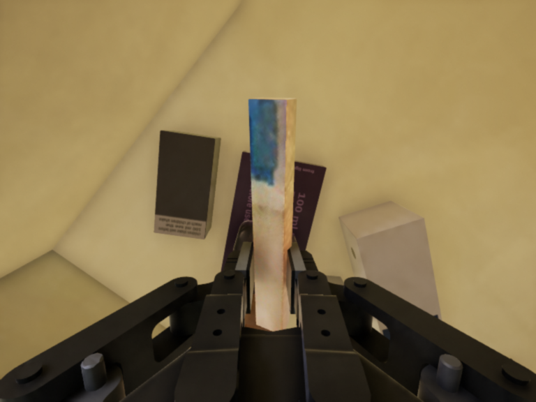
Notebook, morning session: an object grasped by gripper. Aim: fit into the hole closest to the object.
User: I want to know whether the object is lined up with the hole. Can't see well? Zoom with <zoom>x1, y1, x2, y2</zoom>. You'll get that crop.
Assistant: <zoom>190, 240, 330, 380</zoom>
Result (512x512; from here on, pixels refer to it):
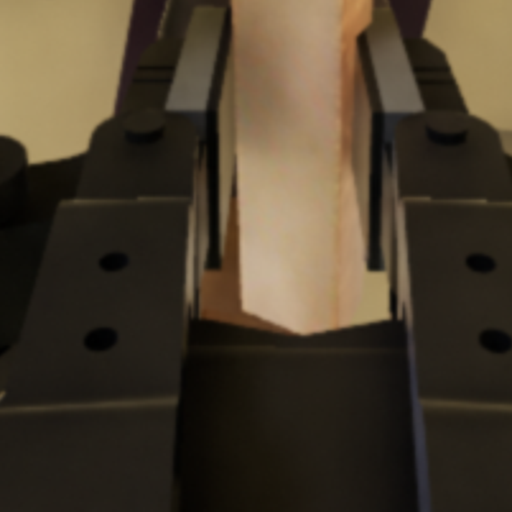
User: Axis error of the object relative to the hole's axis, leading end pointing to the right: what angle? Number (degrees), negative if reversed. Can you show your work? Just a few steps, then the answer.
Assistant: Leading end at (302, 304)
50 mm back along its center line: (304, 63)
If it were straight, that would be at (386, 47)
The difference has a component of 71.2 px to the left
At about 6.43 px/mm, that's 71.2 / 6.43 = 11.1 mm
Its tail end leans asin(11.1 / 50) = 13° that way, so its leading end points to the right
Answer: 13
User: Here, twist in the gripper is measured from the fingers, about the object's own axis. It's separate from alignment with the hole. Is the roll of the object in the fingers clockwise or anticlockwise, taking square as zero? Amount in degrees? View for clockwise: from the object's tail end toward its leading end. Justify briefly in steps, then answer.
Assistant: Across its leading end, its midline runs from (256, 285) to (350, 323)
Square in the fingers, that would run from (250, 304) to (354, 304)
So it's rolled about 26° clockwise
Answer: clockwise, 26°
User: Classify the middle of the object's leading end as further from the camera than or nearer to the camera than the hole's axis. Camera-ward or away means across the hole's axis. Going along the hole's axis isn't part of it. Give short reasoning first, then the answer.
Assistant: Leading end at (302, 304), hole at (254, 346)
Gap along the axis ≈ 5.0 mm
Pushed straight in, it lands at (294, 328)
Its miss has a component of 31.9 px further from the camera
Scale that way ≈ 4.1 px/mm
Offset = 31.9 / 4.1 = 7.8 mm
Answer: further
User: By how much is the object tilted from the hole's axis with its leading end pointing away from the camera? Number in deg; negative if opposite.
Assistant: 13
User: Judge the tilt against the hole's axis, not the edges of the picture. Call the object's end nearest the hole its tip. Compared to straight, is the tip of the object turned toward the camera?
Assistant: No
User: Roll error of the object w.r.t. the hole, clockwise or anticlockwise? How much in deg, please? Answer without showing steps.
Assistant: clockwise, 26°
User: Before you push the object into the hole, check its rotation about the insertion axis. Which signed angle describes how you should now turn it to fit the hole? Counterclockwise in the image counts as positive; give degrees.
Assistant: +26°
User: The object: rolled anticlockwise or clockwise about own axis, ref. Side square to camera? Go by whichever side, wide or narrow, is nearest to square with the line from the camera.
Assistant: clockwise
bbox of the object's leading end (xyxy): [240, 261, 363, 351]
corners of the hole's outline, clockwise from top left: (202, 307), (306, 330), (310, 388), (197, 363)
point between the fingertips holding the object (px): (293, 83)
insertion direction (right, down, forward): [-0.27, 0.93, 0.24]
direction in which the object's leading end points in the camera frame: [0.00, 0.92, 0.40]
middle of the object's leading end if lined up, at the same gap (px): (262, 321)
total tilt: 18°
